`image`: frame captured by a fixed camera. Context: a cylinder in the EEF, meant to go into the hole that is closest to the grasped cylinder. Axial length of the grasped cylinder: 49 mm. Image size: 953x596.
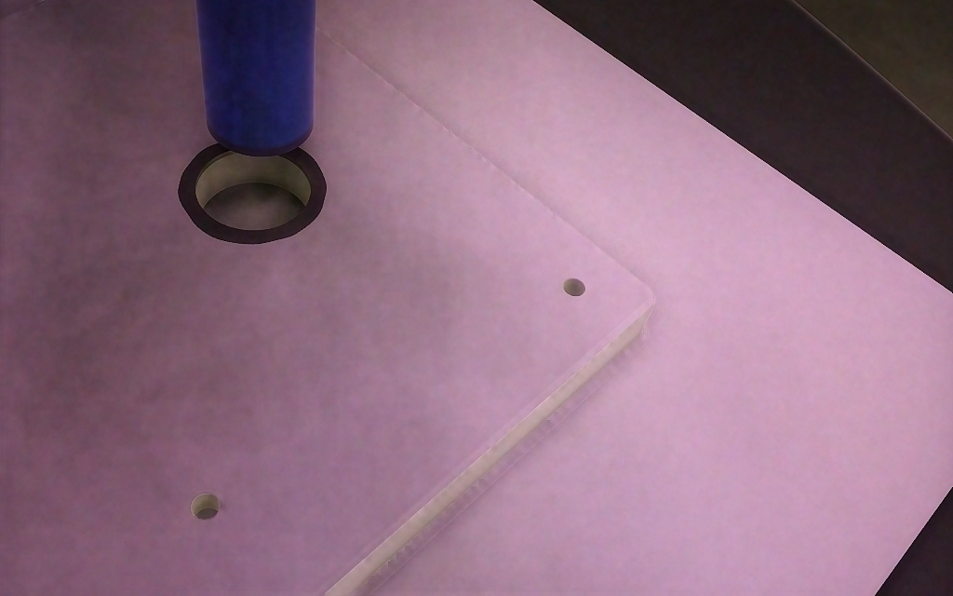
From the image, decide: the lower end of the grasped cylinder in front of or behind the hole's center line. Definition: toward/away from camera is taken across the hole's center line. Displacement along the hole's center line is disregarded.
Behind
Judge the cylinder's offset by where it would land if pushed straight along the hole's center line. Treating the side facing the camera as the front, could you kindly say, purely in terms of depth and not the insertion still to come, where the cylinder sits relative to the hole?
Behind it
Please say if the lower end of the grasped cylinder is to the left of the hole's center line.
No
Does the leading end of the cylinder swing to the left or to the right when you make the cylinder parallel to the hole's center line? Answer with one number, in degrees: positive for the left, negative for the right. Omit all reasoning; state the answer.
0.2
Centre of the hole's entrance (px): (253, 187)
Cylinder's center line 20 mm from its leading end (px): (256, 14)
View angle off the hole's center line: 43.0 degrees
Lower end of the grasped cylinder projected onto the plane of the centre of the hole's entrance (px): (261, 146)
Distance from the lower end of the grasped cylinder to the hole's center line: 8.9 mm
